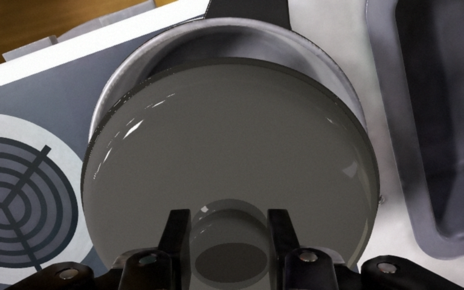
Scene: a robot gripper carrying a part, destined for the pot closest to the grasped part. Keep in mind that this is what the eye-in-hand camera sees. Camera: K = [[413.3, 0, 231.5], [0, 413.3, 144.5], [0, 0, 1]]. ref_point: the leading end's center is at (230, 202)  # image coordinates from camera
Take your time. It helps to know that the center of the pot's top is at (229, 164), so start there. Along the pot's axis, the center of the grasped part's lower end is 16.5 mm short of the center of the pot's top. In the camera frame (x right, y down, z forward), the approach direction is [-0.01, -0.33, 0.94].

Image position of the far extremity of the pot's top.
(230, 281)
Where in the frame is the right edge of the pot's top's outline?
(369, 162)
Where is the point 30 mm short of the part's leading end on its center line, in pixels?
(229, 248)
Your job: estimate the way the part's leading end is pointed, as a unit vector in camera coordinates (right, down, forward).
[0.00, -0.41, 0.91]
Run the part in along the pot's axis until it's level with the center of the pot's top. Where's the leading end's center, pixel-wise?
(229, 185)
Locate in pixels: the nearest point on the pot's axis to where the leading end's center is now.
(229, 179)
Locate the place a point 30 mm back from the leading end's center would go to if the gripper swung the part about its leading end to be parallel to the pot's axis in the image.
(230, 242)
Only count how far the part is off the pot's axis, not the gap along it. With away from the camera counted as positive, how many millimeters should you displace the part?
-10.3 mm
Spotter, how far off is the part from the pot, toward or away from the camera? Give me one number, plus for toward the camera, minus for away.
-10.3 mm
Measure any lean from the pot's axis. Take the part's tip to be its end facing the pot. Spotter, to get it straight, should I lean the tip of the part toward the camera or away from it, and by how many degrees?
Away from the camera, 5°
